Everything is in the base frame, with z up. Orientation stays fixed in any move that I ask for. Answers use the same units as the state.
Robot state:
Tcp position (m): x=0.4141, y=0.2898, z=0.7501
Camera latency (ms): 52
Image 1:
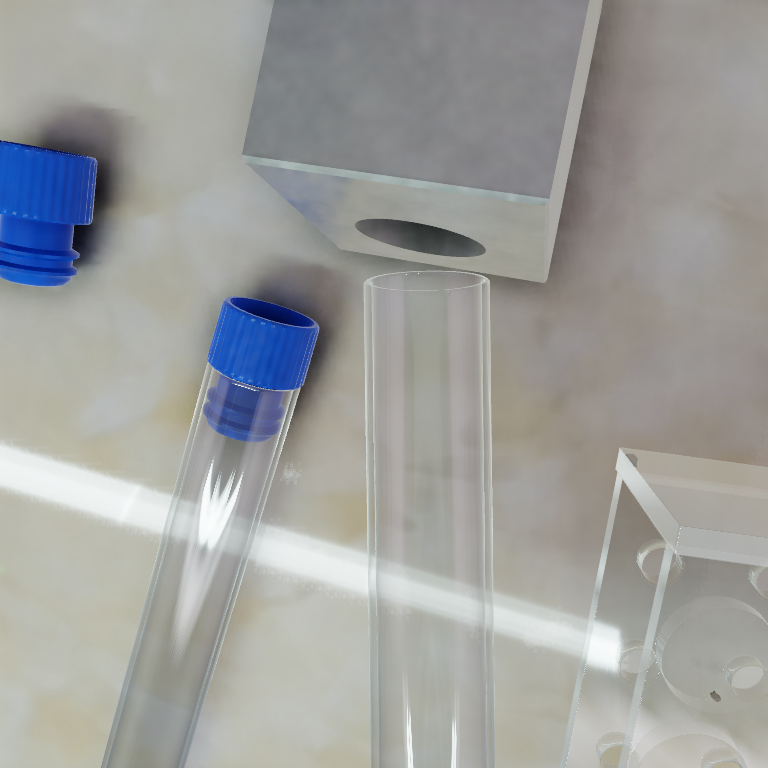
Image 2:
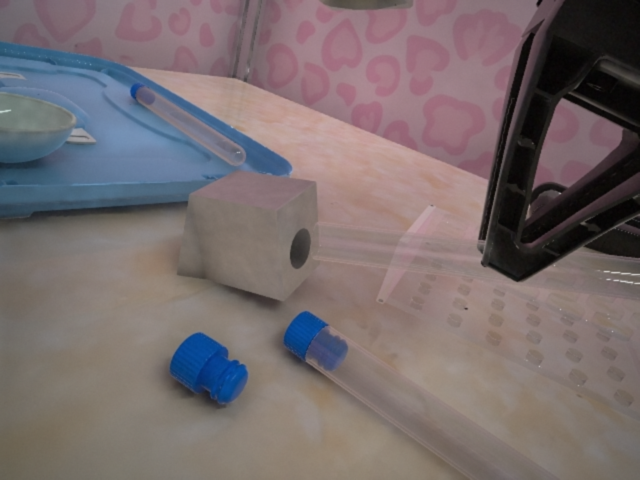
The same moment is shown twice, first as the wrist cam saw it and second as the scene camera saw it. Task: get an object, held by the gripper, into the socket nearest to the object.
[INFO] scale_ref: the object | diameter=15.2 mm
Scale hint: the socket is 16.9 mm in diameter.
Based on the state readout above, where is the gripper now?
x=0.4141, y=0.2898, z=0.7501

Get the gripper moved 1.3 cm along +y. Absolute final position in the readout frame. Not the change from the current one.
x=0.4141, y=0.3028, z=0.7501

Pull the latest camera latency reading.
52 ms
